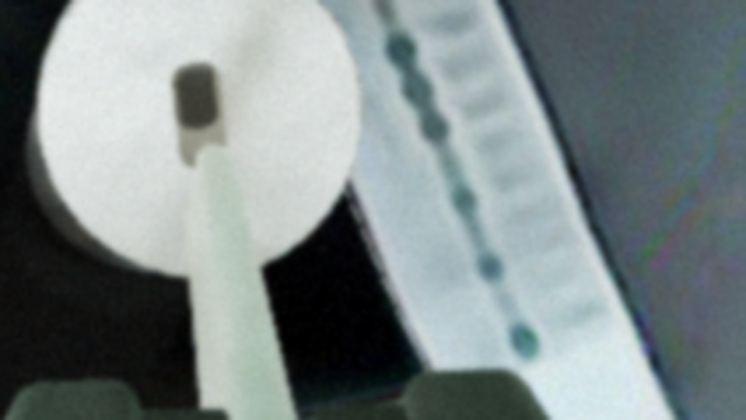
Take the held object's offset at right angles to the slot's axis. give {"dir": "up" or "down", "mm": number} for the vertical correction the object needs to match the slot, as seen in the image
{"dir": "up", "mm": 3.4}
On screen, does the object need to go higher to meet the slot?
Yes
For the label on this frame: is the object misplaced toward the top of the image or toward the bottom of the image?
Bottom
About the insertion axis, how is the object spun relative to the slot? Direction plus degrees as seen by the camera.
CW 16°
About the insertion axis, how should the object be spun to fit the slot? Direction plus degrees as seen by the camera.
CCW 16°
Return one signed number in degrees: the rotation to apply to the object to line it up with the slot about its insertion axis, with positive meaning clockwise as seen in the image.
-16
